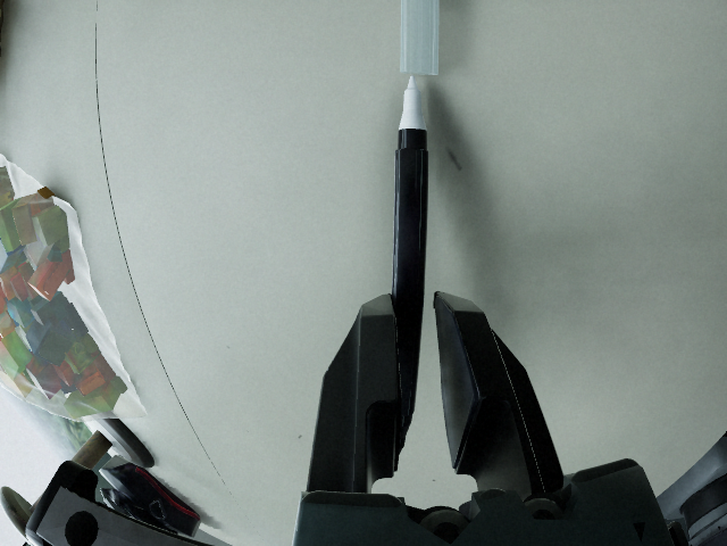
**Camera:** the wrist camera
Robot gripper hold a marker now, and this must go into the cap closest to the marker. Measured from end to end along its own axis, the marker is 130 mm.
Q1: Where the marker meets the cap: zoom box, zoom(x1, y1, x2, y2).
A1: zoom(350, 60, 480, 190)
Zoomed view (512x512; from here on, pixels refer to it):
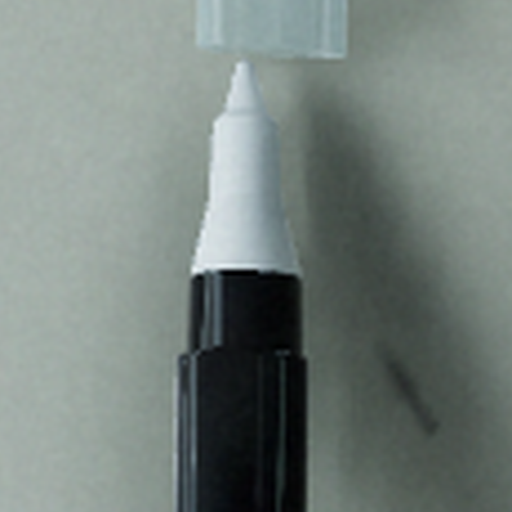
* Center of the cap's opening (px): (273,52)
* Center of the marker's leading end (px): (245,59)
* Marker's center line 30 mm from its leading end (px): (244,448)
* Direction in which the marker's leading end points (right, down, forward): [0.01, -0.97, -0.23]
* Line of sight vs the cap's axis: 86°
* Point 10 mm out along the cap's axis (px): (269,183)
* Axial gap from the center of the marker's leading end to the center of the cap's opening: 0.5 mm
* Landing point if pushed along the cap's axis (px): (245,52)
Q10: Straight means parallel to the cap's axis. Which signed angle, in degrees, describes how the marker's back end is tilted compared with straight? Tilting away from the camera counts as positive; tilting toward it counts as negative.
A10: -17°
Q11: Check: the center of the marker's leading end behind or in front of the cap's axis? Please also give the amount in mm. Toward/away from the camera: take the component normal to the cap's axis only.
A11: Unclear from this view: probably between 9.0 mm in front and 14.0 mm behind. I'd look again from closer, or from another side.
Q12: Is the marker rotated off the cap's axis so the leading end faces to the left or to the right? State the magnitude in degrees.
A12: Left, 2°
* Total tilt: 17°
